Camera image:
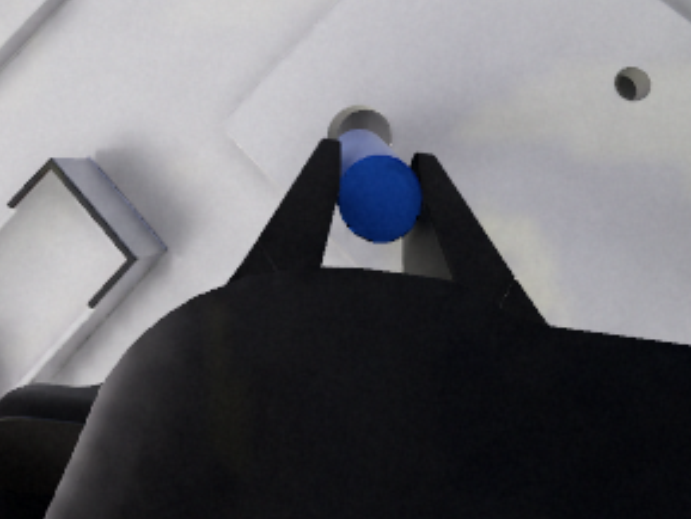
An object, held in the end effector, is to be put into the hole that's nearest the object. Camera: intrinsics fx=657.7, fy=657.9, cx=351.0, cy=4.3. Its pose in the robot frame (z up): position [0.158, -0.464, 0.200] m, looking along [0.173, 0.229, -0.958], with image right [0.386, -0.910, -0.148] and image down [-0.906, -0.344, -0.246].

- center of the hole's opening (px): (359, 137)
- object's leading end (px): (359, 160)
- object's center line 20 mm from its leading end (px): (366, 173)
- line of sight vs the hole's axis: 8°
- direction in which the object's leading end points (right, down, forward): [-0.07, 0.09, 0.99]
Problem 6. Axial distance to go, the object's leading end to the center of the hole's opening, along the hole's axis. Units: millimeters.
Can't tell exactly from nearly end-on: probably 0 to 12 mm. A side view would settle it.
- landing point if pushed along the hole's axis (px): (364, 161)
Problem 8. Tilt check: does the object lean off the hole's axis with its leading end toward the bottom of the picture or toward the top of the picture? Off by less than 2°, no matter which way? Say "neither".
up
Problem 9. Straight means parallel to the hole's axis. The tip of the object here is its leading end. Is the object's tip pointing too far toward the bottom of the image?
No
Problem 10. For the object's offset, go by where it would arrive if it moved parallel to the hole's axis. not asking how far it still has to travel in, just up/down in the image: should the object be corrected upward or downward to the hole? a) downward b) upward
b
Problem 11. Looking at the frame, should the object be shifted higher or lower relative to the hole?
Higher
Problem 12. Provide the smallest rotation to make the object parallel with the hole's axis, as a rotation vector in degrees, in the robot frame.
[-15, 4, 0]
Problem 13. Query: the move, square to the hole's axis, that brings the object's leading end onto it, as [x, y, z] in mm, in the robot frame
[5.4, 3.7, 0.0]
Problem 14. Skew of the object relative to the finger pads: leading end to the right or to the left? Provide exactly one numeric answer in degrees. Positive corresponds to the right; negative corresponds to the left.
1
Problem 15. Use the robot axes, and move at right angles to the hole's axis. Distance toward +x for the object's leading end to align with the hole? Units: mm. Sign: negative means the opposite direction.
5.4
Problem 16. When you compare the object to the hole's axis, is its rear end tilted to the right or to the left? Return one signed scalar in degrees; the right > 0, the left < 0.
12
